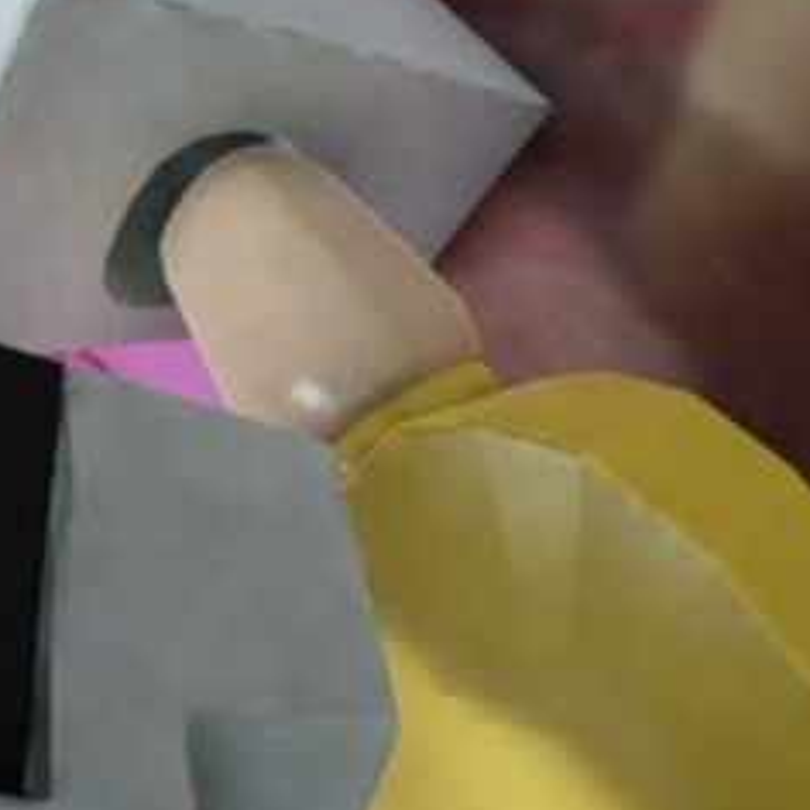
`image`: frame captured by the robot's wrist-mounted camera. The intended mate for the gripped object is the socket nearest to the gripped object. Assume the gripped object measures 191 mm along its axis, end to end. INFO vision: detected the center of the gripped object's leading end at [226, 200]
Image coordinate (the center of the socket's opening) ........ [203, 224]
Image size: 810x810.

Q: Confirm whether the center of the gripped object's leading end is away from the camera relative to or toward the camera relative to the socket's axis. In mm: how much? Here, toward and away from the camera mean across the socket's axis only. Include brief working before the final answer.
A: Leading end at [226, 200], socket at [203, 224]
Gap along the axis ≈ 0.8 mm
Pushed straight in, it lands at [223, 195]
Its miss has a component of 11.2 px toward the camera
Scale that way ≈ 4.83 px/mm
Offset = 11.2 / 4.83 = 2.3 mm
Answer: toward, 2.3 mm

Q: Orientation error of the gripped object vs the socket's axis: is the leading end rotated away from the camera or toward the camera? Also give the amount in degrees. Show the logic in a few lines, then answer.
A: If it were straight, the gripped object would be seen about 54° from end-on
It's seen about 58° from end-on
Its back end leans 58 - 54 = 4° away from the camera, so its leading end points toward the camera
Answer: toward, 4°

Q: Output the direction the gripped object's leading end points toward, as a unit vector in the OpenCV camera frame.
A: [-0.59, -0.77, 0.25]

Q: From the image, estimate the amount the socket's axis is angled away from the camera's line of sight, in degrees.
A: 54°
